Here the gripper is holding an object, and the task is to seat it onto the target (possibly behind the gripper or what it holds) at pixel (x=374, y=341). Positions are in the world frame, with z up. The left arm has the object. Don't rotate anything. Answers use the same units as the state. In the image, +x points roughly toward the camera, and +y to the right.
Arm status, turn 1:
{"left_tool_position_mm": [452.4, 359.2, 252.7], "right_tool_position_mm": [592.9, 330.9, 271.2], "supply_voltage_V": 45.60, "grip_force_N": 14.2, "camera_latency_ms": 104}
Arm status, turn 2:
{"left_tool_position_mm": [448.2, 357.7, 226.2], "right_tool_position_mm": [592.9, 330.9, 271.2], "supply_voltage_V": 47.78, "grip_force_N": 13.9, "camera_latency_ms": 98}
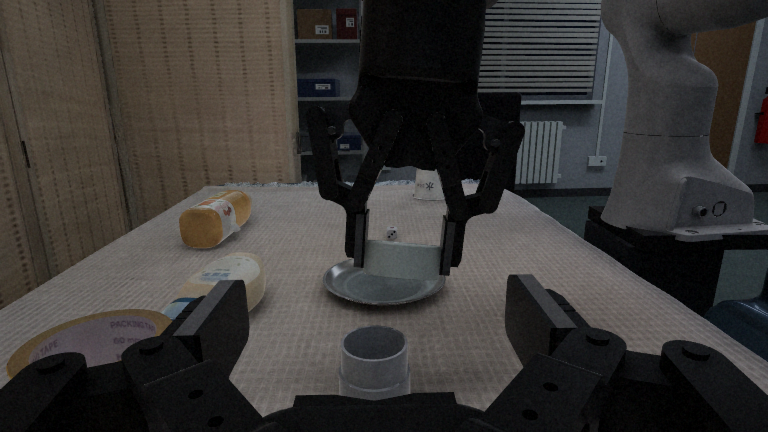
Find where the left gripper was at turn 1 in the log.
[452.4, 359.2, 252.7]
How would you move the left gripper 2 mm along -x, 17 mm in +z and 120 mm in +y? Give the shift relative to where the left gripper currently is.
[-2.0, 120.0, 17.0]
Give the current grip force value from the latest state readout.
13.9 N
